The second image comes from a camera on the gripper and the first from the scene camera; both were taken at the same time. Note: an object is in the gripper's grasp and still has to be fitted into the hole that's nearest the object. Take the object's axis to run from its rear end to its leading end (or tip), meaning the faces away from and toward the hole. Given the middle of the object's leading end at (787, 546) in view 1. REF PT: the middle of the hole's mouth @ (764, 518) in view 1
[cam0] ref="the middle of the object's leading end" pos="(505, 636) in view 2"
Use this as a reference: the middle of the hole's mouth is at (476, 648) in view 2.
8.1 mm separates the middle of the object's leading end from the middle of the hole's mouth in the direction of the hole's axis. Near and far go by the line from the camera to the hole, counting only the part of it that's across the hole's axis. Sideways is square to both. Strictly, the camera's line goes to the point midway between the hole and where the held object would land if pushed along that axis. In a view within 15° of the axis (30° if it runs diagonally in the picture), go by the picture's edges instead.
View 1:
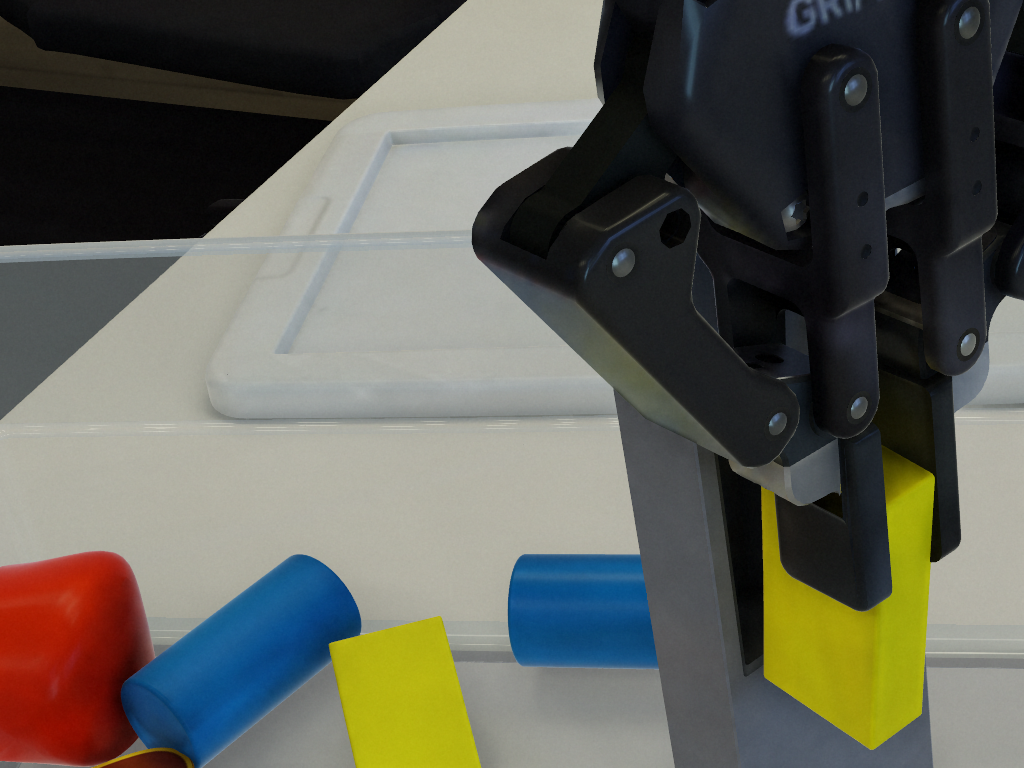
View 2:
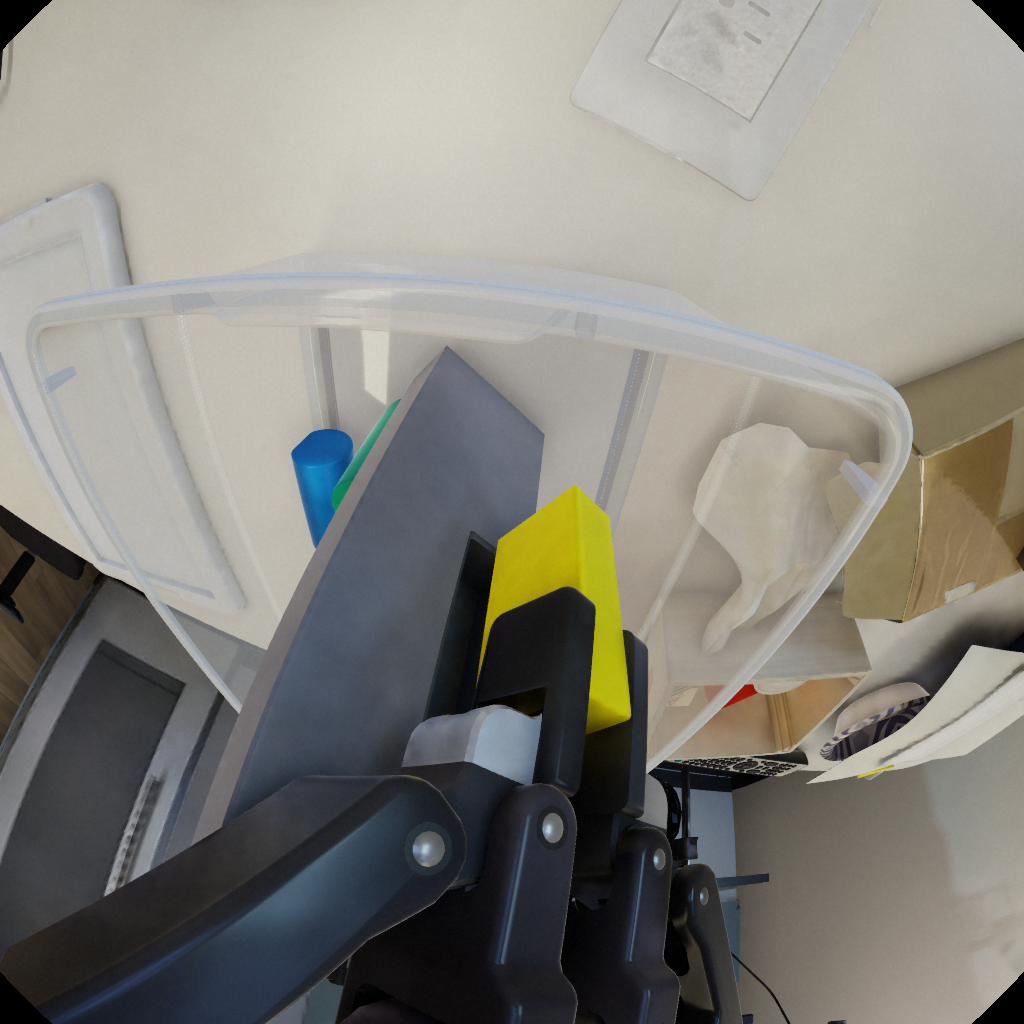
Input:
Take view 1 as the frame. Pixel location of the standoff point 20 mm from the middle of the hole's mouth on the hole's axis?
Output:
(840, 559)
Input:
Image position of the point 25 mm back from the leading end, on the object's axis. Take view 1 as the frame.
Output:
(886, 609)
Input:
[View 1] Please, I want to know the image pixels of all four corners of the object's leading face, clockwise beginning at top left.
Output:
(758, 440), (814, 405), (813, 642), (761, 678)
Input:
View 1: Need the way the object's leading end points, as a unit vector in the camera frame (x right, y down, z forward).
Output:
[-0.64, -0.41, 0.65]
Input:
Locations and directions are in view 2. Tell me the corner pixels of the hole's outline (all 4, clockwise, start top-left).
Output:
(469, 536), (517, 571), (486, 781), (417, 755)
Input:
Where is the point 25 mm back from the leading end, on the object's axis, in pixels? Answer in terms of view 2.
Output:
(587, 591)
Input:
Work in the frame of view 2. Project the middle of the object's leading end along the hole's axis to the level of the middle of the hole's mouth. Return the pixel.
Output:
(483, 646)
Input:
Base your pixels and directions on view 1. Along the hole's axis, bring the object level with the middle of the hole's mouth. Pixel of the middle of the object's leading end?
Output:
(757, 530)
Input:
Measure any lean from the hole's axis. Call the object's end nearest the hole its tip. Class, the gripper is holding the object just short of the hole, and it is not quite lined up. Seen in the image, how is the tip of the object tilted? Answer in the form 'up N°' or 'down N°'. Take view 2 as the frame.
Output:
down 3°
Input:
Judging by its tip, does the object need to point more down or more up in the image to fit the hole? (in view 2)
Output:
up
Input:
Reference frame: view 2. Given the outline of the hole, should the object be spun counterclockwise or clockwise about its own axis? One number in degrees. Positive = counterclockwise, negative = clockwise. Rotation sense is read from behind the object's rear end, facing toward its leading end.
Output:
2
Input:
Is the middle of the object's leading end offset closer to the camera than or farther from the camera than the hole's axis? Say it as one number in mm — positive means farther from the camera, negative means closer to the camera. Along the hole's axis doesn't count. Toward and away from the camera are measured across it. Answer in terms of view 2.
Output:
2.7
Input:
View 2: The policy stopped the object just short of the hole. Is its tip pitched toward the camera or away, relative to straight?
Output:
Its tip is pitched toward the camera.
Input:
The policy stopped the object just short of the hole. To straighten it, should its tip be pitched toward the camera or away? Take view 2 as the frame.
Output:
Its tip should be pitched away from the camera.
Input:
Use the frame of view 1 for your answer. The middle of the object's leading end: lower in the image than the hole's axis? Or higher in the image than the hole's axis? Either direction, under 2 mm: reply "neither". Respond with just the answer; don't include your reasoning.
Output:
lower
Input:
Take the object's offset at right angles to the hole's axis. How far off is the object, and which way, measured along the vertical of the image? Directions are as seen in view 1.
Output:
2.7 mm toward the bottom
